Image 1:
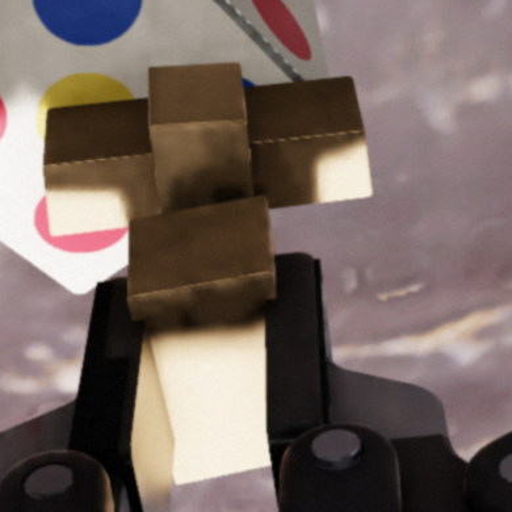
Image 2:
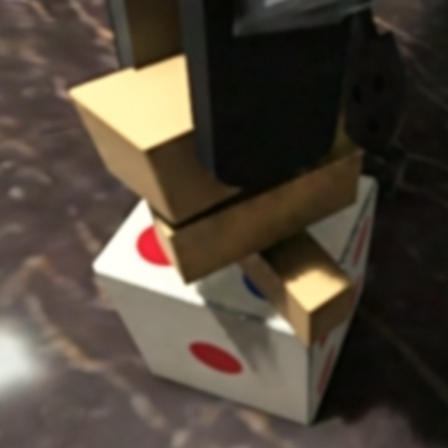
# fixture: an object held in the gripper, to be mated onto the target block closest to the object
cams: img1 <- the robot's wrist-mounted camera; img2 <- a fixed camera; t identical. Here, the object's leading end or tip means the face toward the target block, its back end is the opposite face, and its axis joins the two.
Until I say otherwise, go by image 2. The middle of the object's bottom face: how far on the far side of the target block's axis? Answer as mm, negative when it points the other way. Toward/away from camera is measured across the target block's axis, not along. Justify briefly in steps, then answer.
Image 2: leading end at (232, 152), target block at (259, 168)
Image 1: leading end at (217, 305), target block at (212, 250)
Let g be the gap along the axis, d the offset away from image 2's camera, and s the offset to the right in image 2
s ≈ -4.4 mm
In image 2 it looks 3.0 mm out along the axis: 0.76 g + 0.65 d + 0.02 s = 3.0
In image 1 it looks 0.0 mm across the axis (right is positive): -0.91 d + 0.4 s = 0.0
Solving: g = 5.7 mm, d = -1.9 mm
Answer: -1.9
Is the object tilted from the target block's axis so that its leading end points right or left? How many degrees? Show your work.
Leading end at (232, 152)
10 mm back along its center line: (221, 101)
If it were straight, that would be at (225, 101)
The difference has a component of 4.0 px left
At about 6.54 px/mm, that's 4.0 / 6.54 = 0.6 mm
Its back end leans asin(0.6 / 10) = 3° that way, so its leading end points right
Answer: 3° right
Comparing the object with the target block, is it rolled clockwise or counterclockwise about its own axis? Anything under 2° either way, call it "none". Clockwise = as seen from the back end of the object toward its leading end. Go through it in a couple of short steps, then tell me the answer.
Across its leading end, its midline runs from (134, 199) to (314, 112)
Matched to the target block, that would run from (130, 195) to (318, 115)
So it's rolled about 4° counterclockwise
Answer: Counterclockwise
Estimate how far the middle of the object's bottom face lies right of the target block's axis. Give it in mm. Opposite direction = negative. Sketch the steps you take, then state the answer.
Leading end at (232, 152), target block at (259, 168)
Gap along the axis ≈ 5.8 mm
Pushed straight on, it lands at (236, 177)
Its miss has a component of 24.1 px left
Scale that way ≈ 5.52 px/mm
Offset = 24.1 / 5.52 = 4.4 mm
Answer: -4.4
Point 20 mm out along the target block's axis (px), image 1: (220, 351)
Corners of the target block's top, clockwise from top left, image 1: (145, 127), (248, 117), (271, 358), (181, 368)
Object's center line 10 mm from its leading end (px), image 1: (219, 359)
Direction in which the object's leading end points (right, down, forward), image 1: [-0.08, -0.66, 0.74]
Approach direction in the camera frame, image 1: [-0.10, -0.62, 0.78]
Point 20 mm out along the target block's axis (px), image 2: (250, 69)
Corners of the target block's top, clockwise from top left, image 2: (135, 189), (328, 116), (366, 150), (169, 235)
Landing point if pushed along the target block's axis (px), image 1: (215, 277)
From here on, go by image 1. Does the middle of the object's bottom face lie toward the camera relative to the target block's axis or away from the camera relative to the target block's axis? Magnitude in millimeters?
4.8 mm away
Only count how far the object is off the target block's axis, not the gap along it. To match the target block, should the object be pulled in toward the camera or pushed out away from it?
Pulled in
